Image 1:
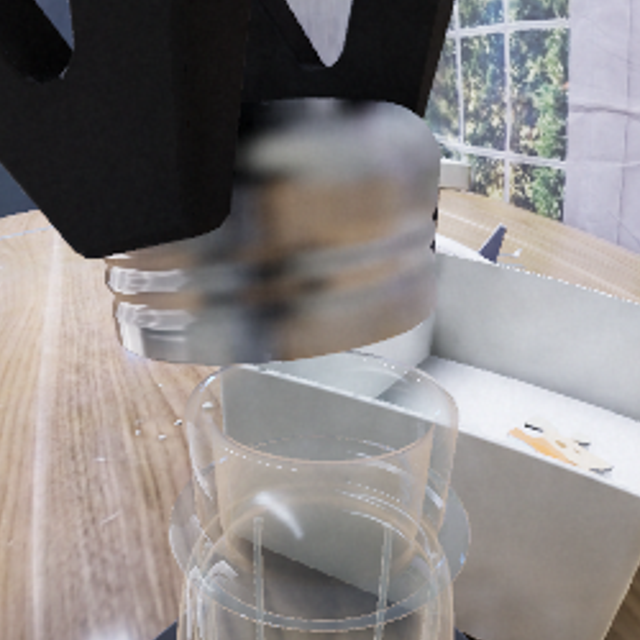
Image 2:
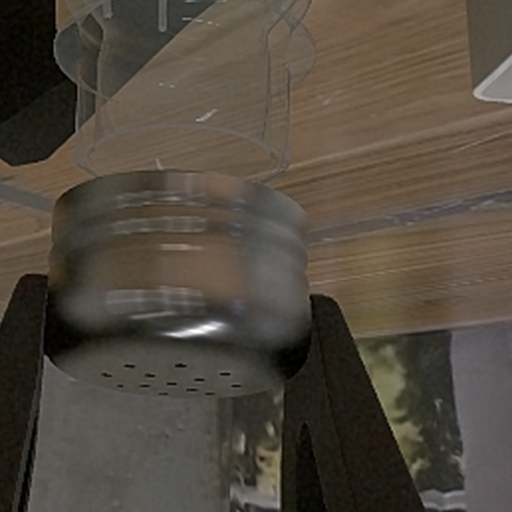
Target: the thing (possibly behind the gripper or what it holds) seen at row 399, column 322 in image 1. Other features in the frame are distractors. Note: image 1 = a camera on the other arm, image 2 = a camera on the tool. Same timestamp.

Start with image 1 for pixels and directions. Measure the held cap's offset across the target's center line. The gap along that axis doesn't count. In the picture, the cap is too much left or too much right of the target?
Too much left

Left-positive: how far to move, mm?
-5.0 mm

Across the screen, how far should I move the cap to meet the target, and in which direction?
5.0 mm to the right

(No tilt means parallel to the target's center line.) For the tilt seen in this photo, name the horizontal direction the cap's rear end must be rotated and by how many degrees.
Right, 5°

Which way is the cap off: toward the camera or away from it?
Away from the camera, 2.3 mm.
